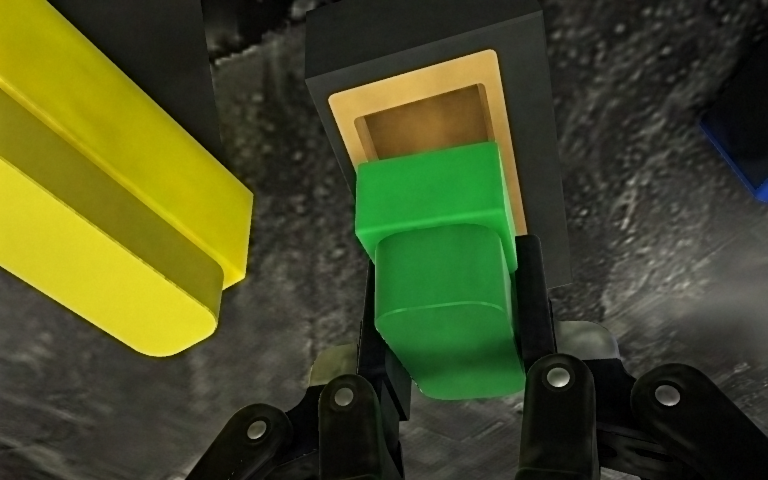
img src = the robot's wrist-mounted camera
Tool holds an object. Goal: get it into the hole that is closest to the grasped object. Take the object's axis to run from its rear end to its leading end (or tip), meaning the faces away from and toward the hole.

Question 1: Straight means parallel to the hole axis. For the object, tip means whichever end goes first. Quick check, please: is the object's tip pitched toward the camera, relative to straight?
Yes

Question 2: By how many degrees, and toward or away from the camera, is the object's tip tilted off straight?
14.8 degrees, toward the camera.

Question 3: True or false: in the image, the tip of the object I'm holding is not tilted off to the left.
True

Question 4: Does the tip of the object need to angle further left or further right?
Further left

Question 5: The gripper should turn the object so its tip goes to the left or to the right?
So the tip goes to the left.
